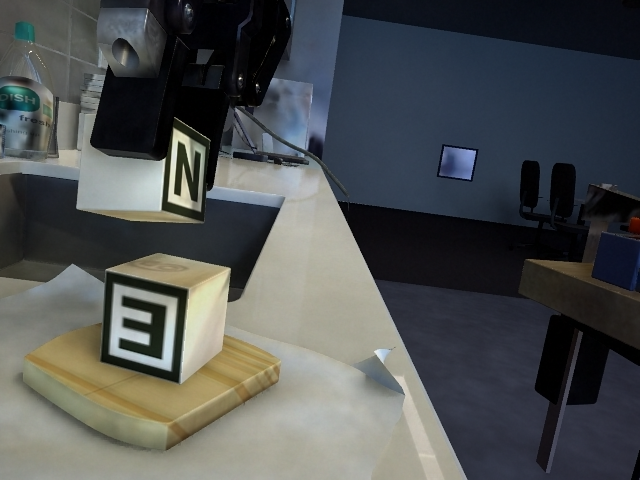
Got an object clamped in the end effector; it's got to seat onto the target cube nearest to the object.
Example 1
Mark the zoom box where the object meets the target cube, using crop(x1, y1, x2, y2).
crop(0, 20, 340, 360)
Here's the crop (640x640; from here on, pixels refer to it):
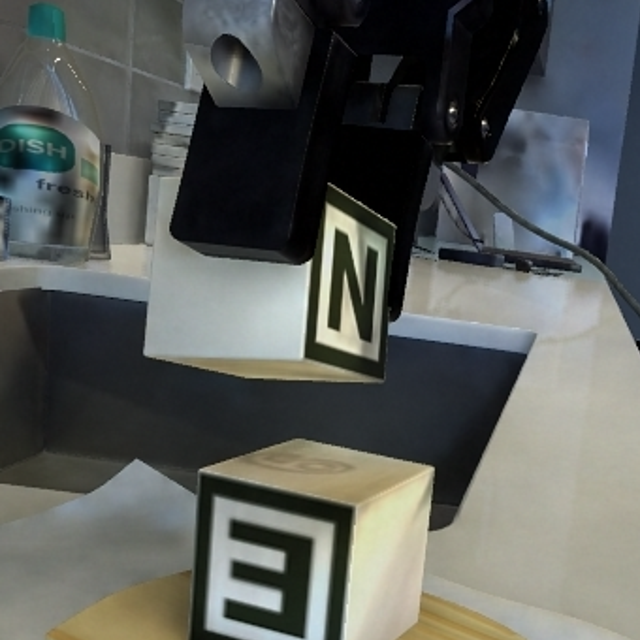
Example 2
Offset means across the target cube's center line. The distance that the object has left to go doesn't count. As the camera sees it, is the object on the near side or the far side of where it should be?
the far side
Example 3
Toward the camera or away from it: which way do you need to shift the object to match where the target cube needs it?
Toward
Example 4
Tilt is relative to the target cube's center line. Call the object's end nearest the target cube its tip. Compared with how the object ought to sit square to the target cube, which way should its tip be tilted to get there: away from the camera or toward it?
Away from the camera
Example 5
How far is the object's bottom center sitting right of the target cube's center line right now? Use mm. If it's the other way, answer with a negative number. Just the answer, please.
-10.0
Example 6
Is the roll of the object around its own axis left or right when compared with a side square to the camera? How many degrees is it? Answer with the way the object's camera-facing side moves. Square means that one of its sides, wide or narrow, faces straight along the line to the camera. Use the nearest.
32.8 deg left
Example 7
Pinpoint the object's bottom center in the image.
[271, 370]
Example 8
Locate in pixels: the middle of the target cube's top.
[324, 466]
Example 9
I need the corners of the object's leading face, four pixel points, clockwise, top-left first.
[141, 355], [302, 361], [385, 383], [246, 378]
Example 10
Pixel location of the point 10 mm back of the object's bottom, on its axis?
[276, 315]
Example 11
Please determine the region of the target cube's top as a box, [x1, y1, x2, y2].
[193, 436, 438, 504]
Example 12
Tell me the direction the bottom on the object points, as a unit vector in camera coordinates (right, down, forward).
[-0.06, 1.00, -0.08]
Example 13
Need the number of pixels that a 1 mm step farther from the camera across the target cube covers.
1.6
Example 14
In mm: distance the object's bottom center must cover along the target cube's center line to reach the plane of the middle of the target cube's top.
14.2 mm
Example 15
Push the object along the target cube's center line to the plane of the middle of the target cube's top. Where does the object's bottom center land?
[265, 447]
